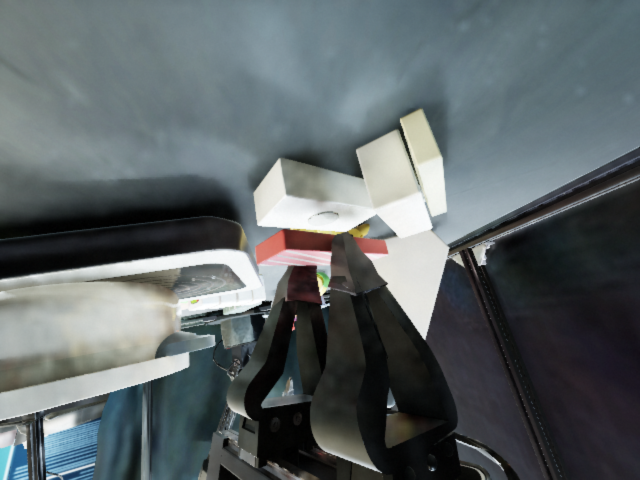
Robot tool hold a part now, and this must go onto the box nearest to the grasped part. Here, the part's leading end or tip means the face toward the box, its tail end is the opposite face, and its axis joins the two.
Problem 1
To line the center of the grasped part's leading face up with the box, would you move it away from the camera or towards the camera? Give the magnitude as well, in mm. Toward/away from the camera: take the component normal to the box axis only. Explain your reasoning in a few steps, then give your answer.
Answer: Leading end at (328, 243), box at (323, 219)
Gap along the axis ≈ 17.7 mm
Pushed straight on, it lands at (322, 213)
Its miss has a component of 6.5 px towards the camera
Scale that way ≈ 0.67 px/mm
Offset = 6.5 / 0.67 = 9.7 mm
So: Away, 9.7 mm

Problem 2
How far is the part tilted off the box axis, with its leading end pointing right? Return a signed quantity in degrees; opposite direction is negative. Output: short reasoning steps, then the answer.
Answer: Leading end at (328, 243)
10 mm back along its center line: (331, 260)
If it were straight, that would be at (332, 260)
The difference has a component of 0.4 px left
At about 1.9 px/mm, that's 0.4 / 1.9 = 0.2 mm
Its tail end leans asin(0.2 / 10) = 1° that way, so its leading end points right
So: 1

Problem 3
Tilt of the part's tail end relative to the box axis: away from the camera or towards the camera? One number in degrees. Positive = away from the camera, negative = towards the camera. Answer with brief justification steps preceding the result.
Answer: If it were straight, the part would be seen about 74° from end-on
It's seen about 75° from end-on
Its tail end leans 75 - 74 = 1° away from the camera, so its leading end points towards the camera
So: 1

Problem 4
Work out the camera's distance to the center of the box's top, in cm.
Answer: 14.7 cm

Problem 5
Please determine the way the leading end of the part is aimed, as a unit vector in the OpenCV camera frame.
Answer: [-0.17, -0.94, 0.28]
